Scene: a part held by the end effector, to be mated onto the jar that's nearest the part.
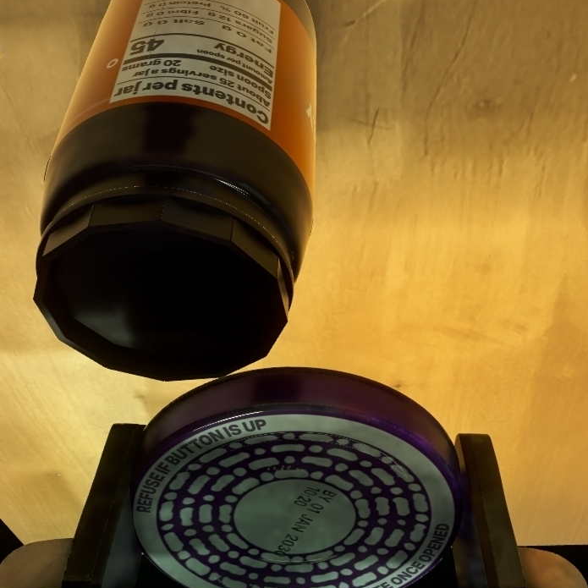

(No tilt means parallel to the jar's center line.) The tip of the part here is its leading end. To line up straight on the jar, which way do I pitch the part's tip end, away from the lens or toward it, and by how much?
Toward the lens, 11°

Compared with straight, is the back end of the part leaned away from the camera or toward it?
Toward the camera

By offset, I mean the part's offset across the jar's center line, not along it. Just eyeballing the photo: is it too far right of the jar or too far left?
It's too far right.

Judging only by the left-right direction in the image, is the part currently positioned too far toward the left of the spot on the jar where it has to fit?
No

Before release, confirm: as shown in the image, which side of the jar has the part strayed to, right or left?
Right
